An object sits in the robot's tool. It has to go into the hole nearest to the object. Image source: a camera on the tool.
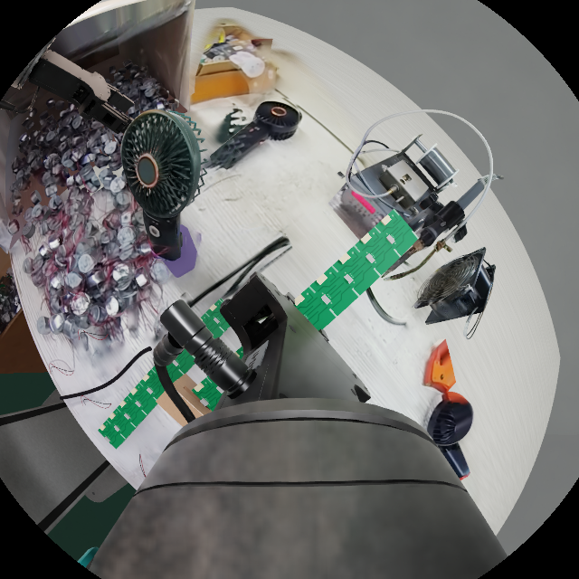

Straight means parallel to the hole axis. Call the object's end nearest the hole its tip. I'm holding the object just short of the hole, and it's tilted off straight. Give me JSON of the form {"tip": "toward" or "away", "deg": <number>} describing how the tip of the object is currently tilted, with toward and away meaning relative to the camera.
{"tip": "away", "deg": 12}

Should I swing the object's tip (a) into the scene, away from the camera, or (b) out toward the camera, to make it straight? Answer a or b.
b

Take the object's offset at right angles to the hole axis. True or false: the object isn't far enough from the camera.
True

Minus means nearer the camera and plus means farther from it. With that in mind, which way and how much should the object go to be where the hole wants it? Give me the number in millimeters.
+4.2 mm

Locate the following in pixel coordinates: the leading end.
[203, 403]

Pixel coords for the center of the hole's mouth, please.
[197, 399]

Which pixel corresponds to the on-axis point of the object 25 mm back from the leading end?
[221, 388]

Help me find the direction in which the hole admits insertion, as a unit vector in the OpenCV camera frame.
[-0.68, 0.72, -0.14]

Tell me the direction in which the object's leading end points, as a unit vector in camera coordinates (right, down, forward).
[-0.74, 0.67, 0.08]

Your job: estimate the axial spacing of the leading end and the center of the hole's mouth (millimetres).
3.2

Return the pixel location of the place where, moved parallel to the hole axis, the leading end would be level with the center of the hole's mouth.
[201, 405]

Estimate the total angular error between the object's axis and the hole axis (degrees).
13
